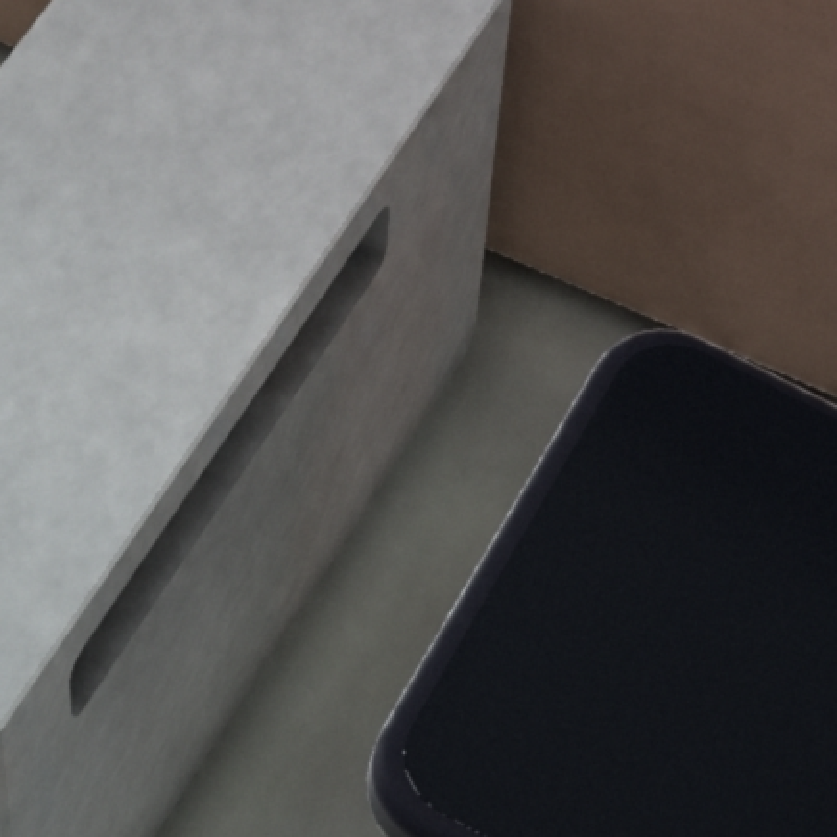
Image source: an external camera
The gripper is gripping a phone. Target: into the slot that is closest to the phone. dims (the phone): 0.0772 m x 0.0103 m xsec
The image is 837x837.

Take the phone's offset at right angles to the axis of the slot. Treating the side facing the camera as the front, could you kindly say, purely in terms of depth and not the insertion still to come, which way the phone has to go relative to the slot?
Toward the back
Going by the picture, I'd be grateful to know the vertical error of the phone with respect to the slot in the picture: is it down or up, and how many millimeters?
Up, 1.8 mm
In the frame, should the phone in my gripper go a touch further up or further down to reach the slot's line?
down
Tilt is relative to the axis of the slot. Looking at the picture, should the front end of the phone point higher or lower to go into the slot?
lower
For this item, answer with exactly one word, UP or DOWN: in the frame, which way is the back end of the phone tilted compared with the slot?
DOWN
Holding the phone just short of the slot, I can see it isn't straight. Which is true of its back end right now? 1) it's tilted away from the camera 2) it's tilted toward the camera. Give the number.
1
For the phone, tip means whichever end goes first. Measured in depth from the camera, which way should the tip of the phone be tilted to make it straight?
Away from the camera
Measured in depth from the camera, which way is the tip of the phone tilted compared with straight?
Toward the camera
